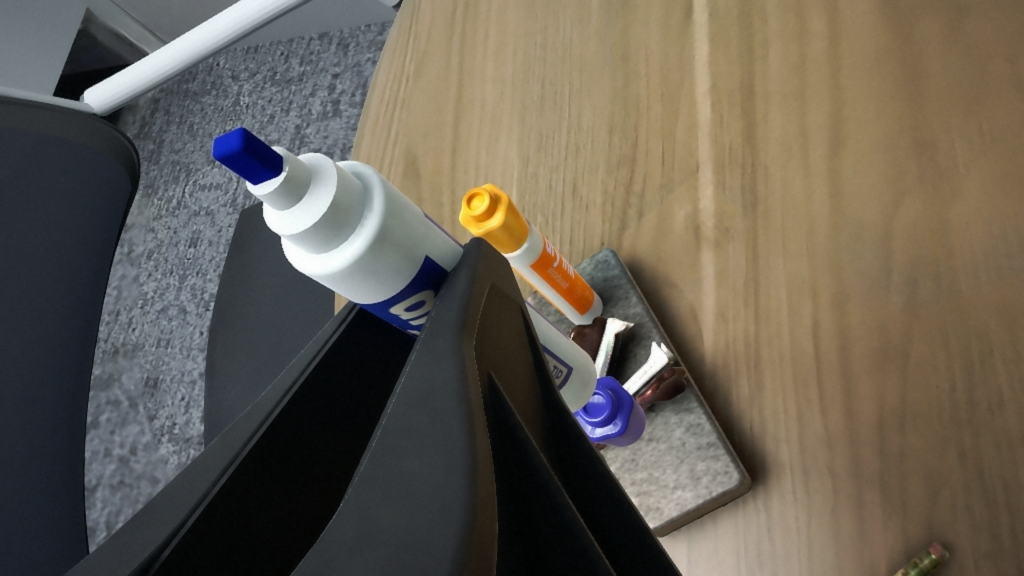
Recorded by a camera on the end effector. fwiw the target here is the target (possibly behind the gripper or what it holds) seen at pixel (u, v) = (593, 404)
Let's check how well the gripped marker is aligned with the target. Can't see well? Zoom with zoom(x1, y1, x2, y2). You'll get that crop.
zoom(520, 290, 680, 450)
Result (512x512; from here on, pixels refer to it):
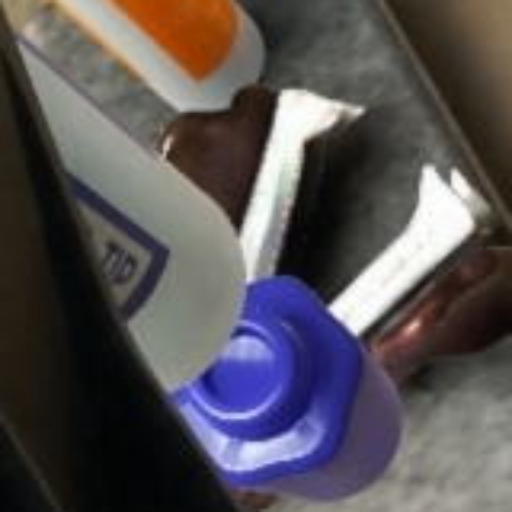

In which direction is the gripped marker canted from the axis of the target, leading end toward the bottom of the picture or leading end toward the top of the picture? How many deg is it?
2° down

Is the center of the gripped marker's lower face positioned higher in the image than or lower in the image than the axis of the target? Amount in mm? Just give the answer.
0.6 mm lower
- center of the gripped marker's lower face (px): (137, 288)
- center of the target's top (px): (236, 365)
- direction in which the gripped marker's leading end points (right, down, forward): [0.41, 0.36, 0.84]
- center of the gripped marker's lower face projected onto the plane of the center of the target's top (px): (261, 369)
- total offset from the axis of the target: 2.4 mm
